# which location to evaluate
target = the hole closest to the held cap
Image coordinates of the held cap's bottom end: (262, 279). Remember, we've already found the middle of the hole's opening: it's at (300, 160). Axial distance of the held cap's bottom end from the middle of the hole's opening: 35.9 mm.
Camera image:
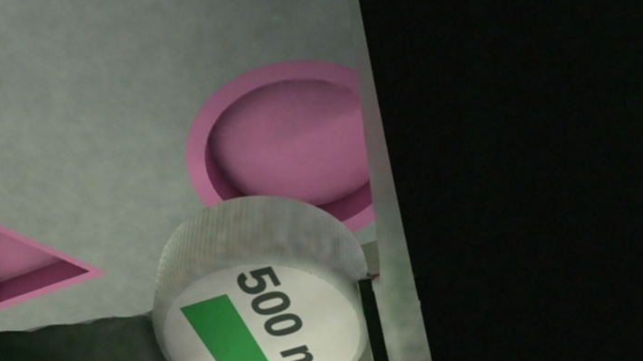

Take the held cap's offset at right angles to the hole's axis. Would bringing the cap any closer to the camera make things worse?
Yes
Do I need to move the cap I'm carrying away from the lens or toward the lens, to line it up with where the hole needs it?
I need to move it away from the lens.
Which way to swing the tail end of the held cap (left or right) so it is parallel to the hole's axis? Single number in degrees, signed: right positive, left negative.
0
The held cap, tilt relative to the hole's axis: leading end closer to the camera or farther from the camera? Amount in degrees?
farther, 5°
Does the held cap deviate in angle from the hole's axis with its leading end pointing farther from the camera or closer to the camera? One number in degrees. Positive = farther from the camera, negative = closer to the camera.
5
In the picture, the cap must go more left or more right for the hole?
More right
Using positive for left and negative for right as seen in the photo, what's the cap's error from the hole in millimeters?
+7 mm
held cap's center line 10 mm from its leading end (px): (262, 325)
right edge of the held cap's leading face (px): (367, 278)
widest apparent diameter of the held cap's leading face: 209 px
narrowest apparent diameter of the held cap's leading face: 155 px
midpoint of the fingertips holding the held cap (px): (258, 284)
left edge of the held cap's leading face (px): (158, 281)
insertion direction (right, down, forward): [0.01, -0.69, 0.72]
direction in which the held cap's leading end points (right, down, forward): [0.01, -0.63, 0.78]
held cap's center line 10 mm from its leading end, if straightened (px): (262, 329)
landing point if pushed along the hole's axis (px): (264, 142)
